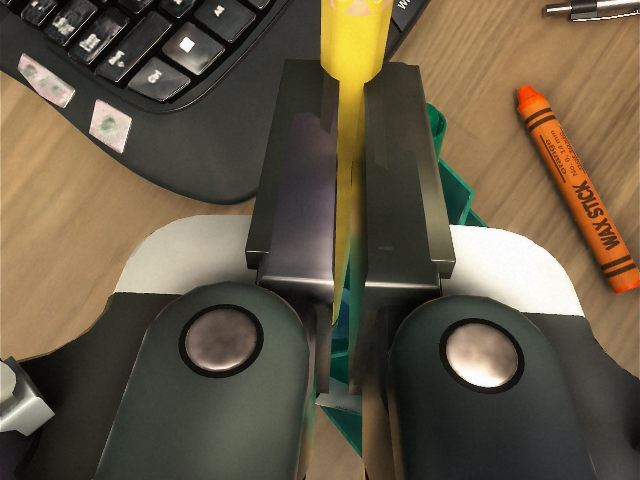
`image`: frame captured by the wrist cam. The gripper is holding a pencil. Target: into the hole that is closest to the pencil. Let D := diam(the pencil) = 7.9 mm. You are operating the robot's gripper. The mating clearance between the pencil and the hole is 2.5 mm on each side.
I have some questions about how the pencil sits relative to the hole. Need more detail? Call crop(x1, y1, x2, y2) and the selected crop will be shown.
crop(280, 280, 380, 380)
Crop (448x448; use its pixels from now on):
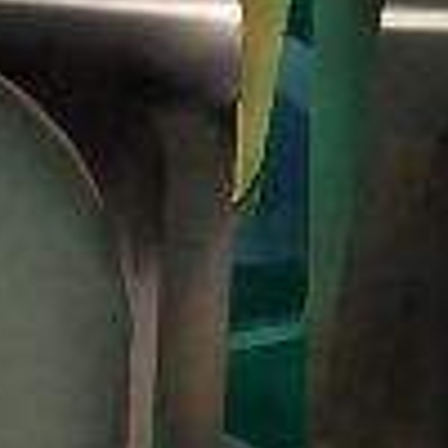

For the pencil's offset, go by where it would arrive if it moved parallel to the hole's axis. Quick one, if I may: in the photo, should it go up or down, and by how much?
Up, 6.0 mm

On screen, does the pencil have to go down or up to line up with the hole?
Up

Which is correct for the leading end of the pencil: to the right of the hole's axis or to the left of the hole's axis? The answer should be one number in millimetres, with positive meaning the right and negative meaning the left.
3.4

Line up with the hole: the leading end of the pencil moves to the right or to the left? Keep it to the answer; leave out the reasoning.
left
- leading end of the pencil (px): (210, 198)
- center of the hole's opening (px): (254, 148)
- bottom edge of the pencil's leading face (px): (210, 246)
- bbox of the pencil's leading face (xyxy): [162, 152, 257, 246]
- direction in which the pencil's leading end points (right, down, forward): [-0.01, 0.36, 0.93]

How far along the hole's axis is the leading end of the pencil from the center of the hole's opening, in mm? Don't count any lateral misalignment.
Unclear when looking along the axis: roughly 39 to 66 mm. A look from the side would help.
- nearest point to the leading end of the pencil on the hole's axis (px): (170, 126)
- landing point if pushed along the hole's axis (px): (287, 206)
